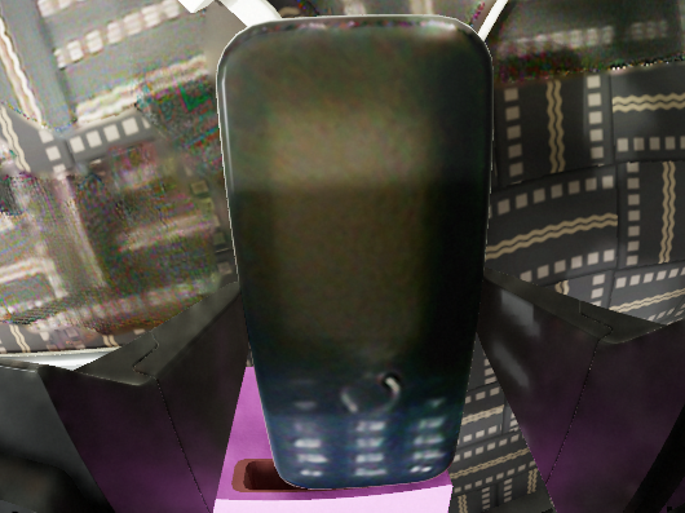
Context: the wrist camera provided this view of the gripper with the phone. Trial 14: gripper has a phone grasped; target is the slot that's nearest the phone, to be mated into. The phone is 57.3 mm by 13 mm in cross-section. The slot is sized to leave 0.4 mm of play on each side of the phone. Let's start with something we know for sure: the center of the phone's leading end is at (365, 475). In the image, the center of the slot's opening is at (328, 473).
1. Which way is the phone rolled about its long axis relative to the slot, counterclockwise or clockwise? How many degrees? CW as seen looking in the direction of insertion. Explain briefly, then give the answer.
Across its leading end, its midline runs from (299, 478) to (430, 469)
Matched to the slot, that would run from (299, 479) to (429, 468)
So it's rolled about 1° clockwise
=> 1° clockwise

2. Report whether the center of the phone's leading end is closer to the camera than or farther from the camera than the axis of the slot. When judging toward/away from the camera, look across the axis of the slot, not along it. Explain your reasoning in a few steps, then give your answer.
Leading end at (365, 475), slot at (328, 473)
Gap along the axis ≈ 0.6 mm
Pushed straight in, it lands at (365, 476)
Its miss has a component of 6.6 px closer to the camera
Scale that way ≈ 2.18 px/mm
Offset = 6.6 / 2.18 = 3.0 mm
=> Closer

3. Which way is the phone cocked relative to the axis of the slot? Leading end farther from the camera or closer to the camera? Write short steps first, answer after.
Leading end at (365, 475)
50 mm back along its center line: (364, 368)
If it were straight, that would be at (360, 364)
The difference has a component of 4.2 px closer to the camera
At about 2.23 px/mm, that's 4.2 / 2.23 = 1.9 mm
Its rear end leans asin(1.9 / 50) = 2° that way, so its leading end points farther from the camera
=> Farther

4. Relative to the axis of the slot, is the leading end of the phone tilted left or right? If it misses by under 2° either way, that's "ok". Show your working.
Leading end at (365, 475)
50 mm back along its center line: (364, 368)
If it were straight, that would be at (360, 364)
The difference has a component of 3.0 px right
At about 3.72 px/mm, that's 3.0 / 3.72 = 0.8 mm
Its rear end leans asin(0.8 / 50) = 1° that way, so its leading end points left
=> ok

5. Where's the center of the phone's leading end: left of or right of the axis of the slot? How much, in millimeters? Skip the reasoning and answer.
12.4 mm right

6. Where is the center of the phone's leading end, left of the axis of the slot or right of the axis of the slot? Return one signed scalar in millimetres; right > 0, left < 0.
12.4
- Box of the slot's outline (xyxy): [242, 450, 416, 490]
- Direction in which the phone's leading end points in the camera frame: [0.04, 0.95, 0.31]
